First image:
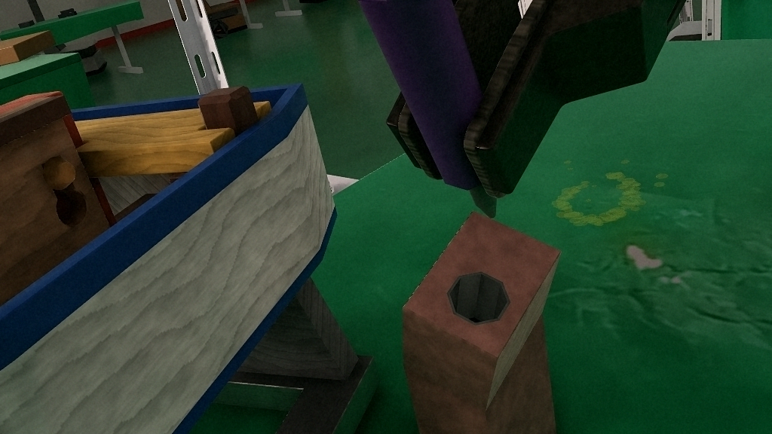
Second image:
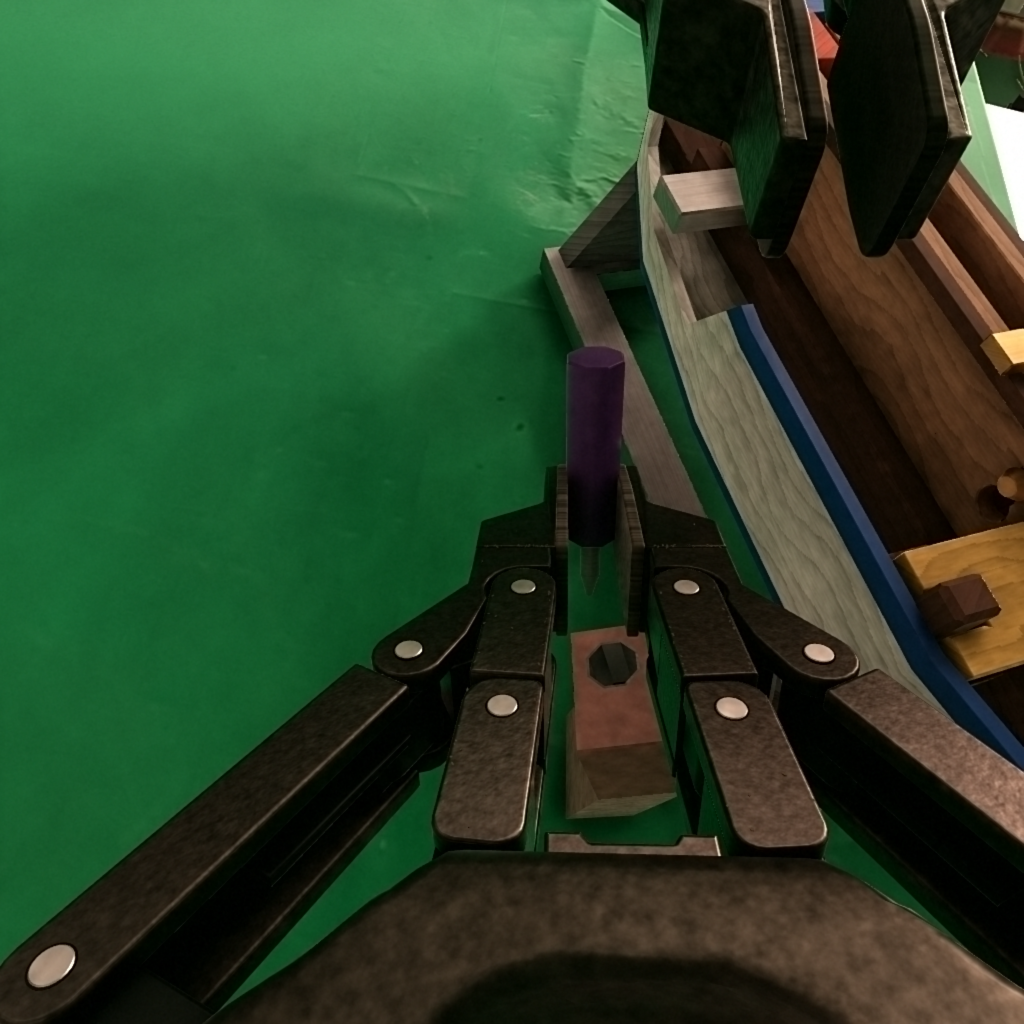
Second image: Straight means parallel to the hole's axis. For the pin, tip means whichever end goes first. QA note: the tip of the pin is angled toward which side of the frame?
Left
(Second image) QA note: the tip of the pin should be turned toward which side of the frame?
Right
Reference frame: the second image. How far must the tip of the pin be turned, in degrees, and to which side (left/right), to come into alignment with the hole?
15 degrees, right
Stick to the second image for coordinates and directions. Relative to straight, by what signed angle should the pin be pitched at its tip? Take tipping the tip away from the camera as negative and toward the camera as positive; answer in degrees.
-12°
